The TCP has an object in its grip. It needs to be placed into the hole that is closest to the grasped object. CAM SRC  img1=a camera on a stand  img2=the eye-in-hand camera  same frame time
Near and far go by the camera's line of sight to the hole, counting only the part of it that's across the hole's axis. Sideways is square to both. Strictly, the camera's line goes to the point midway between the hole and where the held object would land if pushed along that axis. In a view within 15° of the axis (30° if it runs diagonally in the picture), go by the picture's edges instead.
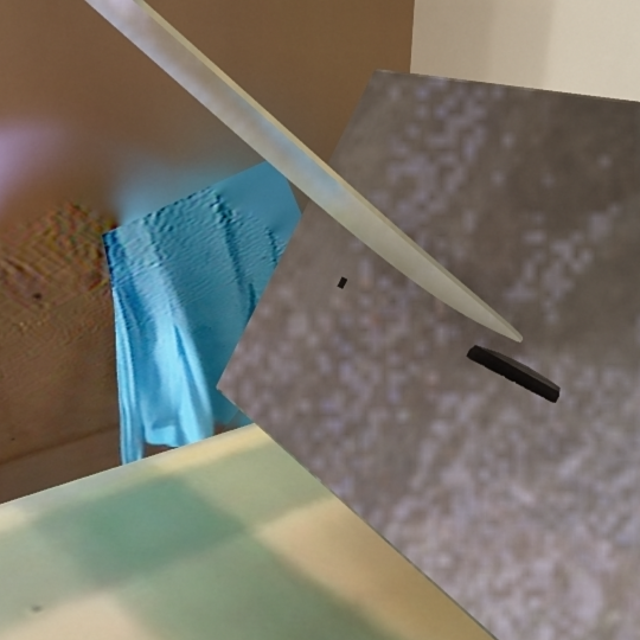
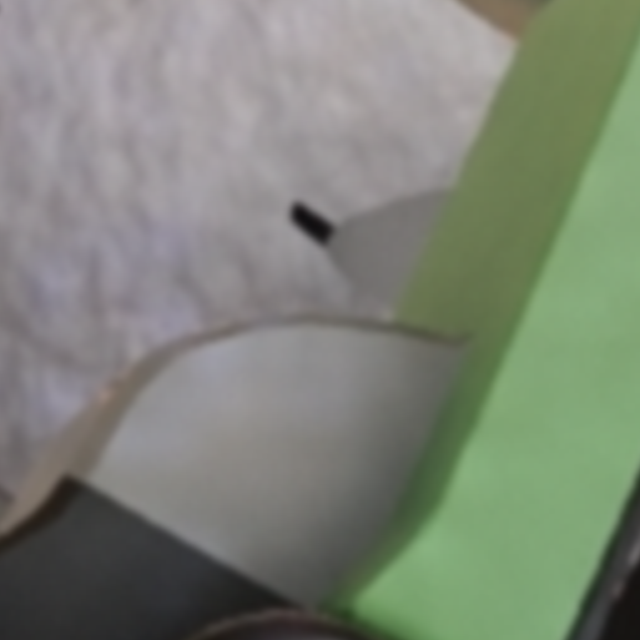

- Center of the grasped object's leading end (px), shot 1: [502, 332]
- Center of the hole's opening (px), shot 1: [512, 370]
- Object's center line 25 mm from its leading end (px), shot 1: [368, 231]
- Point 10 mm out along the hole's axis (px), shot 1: [460, 341]
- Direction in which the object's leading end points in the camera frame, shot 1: [0.61, 0.31, 0.73]
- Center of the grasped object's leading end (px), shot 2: [373, 295]
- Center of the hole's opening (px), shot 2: [364, 260]
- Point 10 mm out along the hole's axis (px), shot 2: [405, 241]
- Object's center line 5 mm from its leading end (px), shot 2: [389, 288]
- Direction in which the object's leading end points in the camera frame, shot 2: [-0.26, 0.30, 0.92]
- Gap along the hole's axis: 3.1 mm
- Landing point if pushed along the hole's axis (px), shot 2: [361, 300]
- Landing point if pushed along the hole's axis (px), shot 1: [517, 341]
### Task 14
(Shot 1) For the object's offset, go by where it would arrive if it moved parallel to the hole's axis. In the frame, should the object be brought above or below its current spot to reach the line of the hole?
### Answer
Below
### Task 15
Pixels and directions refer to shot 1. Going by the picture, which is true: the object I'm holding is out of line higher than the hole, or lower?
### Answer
higher
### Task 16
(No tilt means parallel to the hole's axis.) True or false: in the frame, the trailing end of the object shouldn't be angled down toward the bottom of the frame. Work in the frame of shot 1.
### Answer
False
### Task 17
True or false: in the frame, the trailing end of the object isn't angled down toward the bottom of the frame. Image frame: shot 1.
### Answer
True
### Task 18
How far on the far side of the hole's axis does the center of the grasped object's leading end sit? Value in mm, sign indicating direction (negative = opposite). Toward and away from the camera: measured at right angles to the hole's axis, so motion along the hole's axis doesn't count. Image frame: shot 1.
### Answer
1.7
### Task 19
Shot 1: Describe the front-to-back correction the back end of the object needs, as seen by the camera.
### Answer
Leaning away from the camera
